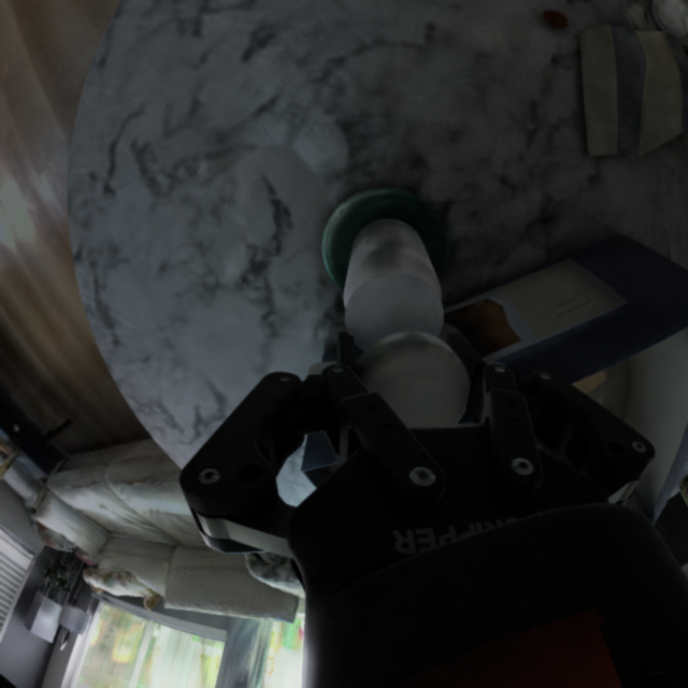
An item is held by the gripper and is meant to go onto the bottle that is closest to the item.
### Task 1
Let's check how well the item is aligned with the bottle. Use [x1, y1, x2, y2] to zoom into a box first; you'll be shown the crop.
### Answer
[230, 240, 520, 530]
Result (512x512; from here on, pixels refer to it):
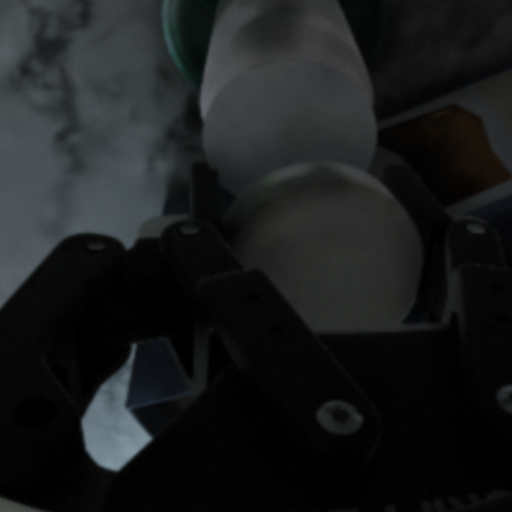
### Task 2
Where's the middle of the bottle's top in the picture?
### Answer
(290, 141)
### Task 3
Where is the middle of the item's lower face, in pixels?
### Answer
(312, 256)
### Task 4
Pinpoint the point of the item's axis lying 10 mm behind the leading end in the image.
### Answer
(320, 276)
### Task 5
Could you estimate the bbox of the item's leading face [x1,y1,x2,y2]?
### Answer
[212, 161, 407, 338]
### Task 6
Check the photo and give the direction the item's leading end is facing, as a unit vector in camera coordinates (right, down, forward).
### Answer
[-0.03, -0.35, 0.93]
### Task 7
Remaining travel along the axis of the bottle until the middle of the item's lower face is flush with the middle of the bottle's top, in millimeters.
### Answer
16 mm
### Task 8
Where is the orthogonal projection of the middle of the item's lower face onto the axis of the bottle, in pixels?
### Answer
(293, 177)
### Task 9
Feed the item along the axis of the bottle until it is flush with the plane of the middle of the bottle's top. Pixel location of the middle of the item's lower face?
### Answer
(308, 216)
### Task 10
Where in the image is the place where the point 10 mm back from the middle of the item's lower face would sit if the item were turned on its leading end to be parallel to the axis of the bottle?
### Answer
(314, 284)
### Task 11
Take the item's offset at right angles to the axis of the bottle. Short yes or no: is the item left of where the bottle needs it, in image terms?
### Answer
No
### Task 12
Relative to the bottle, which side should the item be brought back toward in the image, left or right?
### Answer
Left
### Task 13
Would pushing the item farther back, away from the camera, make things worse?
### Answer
Yes
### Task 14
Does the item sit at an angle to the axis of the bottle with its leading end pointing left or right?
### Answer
left
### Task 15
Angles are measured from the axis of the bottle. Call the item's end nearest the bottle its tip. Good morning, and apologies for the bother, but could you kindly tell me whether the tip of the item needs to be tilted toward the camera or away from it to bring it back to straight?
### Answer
Toward
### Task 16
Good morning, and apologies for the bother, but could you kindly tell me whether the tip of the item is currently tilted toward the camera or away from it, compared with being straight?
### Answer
Away
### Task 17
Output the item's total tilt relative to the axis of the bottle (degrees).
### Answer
15 degrees
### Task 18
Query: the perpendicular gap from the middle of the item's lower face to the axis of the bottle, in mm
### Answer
24 mm
